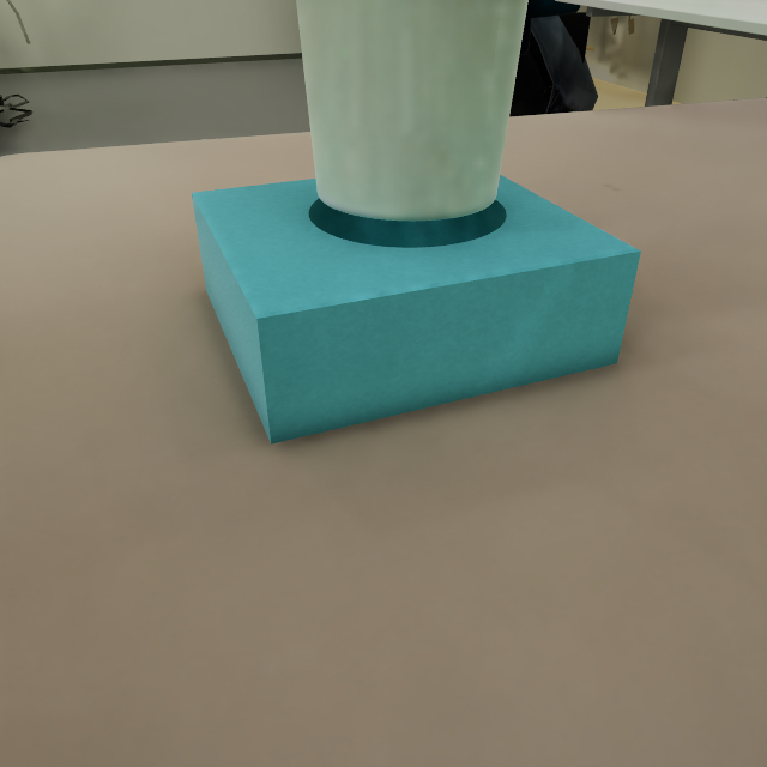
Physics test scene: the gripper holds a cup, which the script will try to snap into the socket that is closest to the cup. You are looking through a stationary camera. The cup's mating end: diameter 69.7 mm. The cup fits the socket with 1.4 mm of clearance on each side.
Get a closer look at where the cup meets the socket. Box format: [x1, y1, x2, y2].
[170, 0, 550, 380]
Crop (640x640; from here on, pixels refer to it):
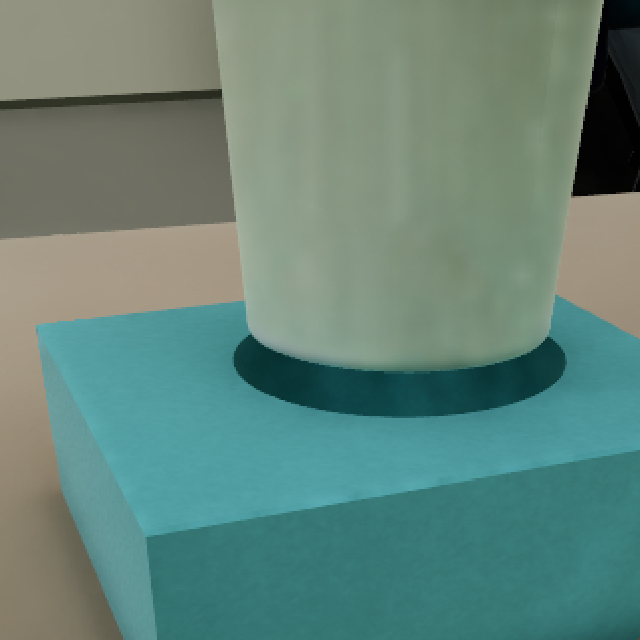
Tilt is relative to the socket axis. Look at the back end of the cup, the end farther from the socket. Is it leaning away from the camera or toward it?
Away
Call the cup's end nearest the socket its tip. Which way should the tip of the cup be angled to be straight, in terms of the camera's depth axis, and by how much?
Away from the camera, 4°
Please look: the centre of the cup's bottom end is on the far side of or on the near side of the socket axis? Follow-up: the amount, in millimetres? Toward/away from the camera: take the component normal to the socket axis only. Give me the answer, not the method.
far side, 0.6 mm
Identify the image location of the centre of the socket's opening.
(399, 354)
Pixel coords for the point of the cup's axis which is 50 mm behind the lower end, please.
(404, 77)
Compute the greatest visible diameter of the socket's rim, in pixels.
333 px
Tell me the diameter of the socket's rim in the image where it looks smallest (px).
113 px
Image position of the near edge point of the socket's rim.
(398, 417)
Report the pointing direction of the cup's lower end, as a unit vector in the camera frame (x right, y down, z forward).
[-0.01, 0.87, 0.49]
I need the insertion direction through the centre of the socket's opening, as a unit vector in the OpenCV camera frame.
[0.00, 0.84, 0.55]
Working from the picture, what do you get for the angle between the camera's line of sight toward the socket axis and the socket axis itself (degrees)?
71 degrees
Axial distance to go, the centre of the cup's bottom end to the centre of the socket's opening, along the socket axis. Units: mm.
4.6 mm
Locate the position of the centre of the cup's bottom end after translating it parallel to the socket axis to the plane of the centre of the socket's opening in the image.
(397, 353)
